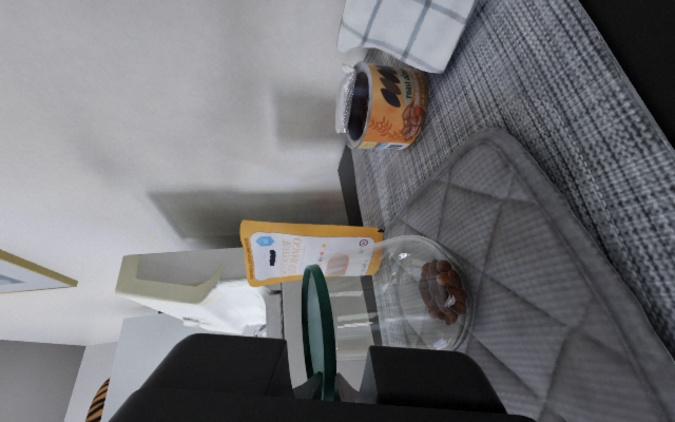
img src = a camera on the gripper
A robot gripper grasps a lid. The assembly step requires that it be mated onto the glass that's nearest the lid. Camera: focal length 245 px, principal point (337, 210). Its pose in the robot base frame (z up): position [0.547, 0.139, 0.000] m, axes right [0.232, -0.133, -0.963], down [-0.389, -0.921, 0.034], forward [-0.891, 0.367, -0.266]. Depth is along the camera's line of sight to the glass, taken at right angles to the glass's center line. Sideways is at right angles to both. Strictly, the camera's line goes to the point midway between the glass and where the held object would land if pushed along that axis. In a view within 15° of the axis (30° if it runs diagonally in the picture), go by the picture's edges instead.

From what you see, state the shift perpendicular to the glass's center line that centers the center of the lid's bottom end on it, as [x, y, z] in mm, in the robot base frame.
[4.9, 15.1, 0.0]
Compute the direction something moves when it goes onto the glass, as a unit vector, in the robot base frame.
[0.00, 0.00, -1.00]
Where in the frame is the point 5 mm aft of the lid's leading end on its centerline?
(312, 330)
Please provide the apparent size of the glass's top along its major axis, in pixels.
107 px
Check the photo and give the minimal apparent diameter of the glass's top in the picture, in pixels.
19 px
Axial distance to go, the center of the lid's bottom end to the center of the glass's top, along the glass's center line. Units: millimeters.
4.0 mm
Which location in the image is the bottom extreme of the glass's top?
(329, 362)
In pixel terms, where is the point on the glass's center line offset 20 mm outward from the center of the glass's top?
(295, 309)
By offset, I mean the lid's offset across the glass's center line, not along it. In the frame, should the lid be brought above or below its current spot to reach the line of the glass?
Above
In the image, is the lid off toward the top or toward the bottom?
Bottom
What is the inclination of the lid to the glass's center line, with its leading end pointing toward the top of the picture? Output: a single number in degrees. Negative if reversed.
-1
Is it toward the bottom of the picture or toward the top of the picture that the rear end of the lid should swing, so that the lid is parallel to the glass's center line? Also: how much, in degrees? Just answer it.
Down, 1 degree
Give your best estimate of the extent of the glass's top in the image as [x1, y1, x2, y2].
[314, 255, 336, 362]
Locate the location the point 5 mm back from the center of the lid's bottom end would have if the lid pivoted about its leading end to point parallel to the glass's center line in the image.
(312, 330)
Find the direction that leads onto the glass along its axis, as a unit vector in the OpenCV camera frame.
[0.96, -0.03, 0.27]
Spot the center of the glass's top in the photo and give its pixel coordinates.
(323, 305)
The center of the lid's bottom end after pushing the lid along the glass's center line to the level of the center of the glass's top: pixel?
(324, 328)
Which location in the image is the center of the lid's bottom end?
(319, 329)
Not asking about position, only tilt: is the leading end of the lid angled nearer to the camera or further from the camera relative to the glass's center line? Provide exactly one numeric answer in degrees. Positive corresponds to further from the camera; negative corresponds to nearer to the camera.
1
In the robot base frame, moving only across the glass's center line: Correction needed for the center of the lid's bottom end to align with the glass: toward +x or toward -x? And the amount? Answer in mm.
Hard to tell from this view: somewhere between 2.0 mm -x and 15.0 mm +x. I'd look again from closer, or from another side.
